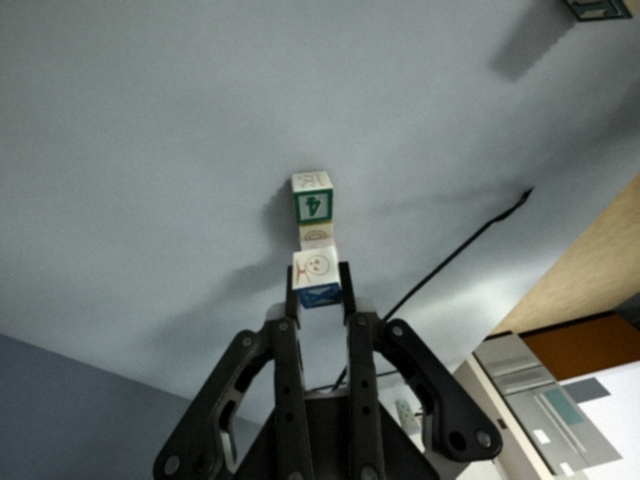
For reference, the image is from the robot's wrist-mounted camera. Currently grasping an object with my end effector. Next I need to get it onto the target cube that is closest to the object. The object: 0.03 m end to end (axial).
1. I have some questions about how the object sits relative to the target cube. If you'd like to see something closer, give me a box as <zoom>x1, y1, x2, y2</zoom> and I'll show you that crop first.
<zoom>250, 190, 380, 320</zoom>
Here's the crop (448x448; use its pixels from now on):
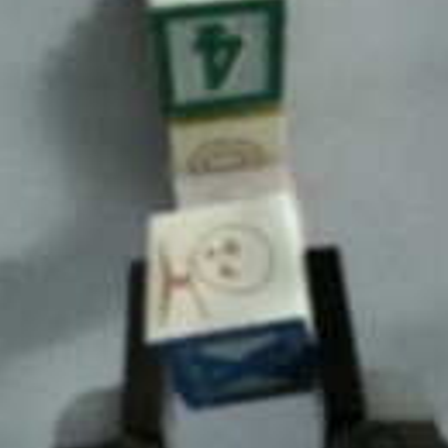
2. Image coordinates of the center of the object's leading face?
(233, 243)
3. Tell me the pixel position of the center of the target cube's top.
(227, 145)
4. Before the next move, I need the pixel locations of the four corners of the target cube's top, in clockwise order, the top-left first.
(165, 128), (286, 112), (285, 160), (171, 176)
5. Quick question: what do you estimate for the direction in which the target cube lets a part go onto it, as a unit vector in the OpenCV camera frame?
[-0.17, -0.66, 0.73]
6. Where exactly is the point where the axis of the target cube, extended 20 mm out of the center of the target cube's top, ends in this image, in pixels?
(241, 200)
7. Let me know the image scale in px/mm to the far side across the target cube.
3.0
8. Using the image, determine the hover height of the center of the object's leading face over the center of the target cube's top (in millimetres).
32.6 mm
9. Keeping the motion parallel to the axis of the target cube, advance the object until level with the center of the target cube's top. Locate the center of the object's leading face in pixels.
(211, 148)
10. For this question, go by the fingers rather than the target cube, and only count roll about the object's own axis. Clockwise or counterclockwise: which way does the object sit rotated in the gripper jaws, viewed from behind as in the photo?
Counterclockwise
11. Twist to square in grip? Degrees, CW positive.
+11°
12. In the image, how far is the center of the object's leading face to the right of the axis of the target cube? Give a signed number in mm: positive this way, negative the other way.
-4.0
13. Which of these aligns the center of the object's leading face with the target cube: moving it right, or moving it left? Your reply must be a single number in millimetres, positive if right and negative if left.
4.0
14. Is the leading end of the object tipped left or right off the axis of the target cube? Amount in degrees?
right, 7°
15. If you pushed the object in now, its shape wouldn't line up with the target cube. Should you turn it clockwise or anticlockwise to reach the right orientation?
Turn it clockwise.
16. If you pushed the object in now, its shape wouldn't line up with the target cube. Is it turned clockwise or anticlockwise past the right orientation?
It's turned anticlockwise past it.
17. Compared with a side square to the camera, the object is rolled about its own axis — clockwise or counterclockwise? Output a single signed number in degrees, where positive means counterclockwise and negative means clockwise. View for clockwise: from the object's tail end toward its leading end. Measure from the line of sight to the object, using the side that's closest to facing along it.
11
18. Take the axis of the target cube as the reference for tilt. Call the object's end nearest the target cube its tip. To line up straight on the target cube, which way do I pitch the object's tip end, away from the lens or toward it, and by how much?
Away from the lens, 4°
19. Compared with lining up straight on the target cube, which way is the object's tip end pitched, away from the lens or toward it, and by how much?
Toward the lens, 4°
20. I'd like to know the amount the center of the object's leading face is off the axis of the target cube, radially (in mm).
4.1 mm
